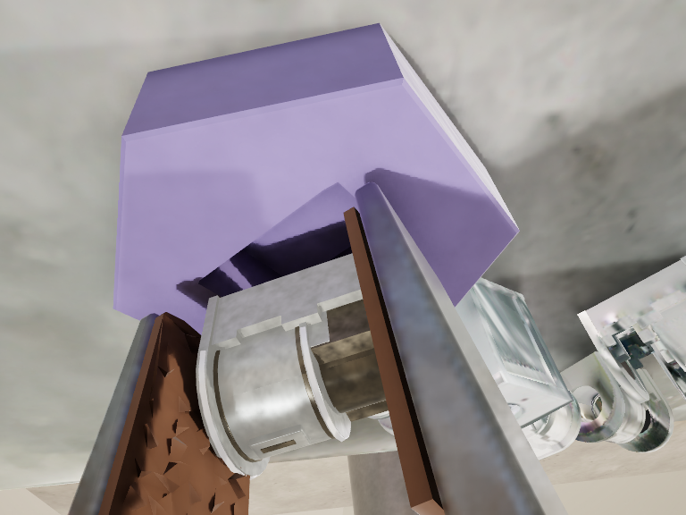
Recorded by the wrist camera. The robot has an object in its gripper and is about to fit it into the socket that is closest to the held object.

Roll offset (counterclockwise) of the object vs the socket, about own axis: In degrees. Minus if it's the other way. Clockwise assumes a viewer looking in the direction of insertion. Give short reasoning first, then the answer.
Across its leading end, its midline runs from (240, 343) to (400, 291)
Matched to the socket, that would run from (258, 361) to (385, 269)
So it's rolled about 22° clockwise
Answer: -22
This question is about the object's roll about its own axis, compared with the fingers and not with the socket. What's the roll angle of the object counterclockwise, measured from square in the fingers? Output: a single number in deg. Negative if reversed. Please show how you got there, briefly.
Across its leading end, its midline runs from (240, 343) to (400, 291)
Square in the fingers, that would run from (250, 355) to (392, 278)
So it's rolled about 13° clockwise
Answer: -13
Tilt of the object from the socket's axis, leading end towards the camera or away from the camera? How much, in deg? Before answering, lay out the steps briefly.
If it were straight, the object would be seen about 54° from end-on
It's seen about 43° from end-on
Its tail end leans 54 - 43 = 11° towards the camera, so its leading end points away from the camera
Answer: away, 11 degrees
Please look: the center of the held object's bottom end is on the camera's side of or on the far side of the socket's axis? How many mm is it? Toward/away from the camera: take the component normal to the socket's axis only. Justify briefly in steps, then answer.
Leading end at (318, 318), socket at (312, 272)
Gap along the axis ≈ 5.6 mm
Pushed straight in, it lands at (316, 297)
Its miss has a component of 25.5 px away from the camera
Scale that way ≈ 3.0 px/mm
Offset = 25.5 / 3.0 = 8.5 mm
Answer: far side, 8.5 mm
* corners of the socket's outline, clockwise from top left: (196, 282), (335, 179), (425, 262), (296, 338)
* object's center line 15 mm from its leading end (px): (323, 372)
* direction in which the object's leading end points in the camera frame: [-0.10, -0.57, 0.81]
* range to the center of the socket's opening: 9.7 cm
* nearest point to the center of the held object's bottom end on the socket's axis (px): (314, 293)
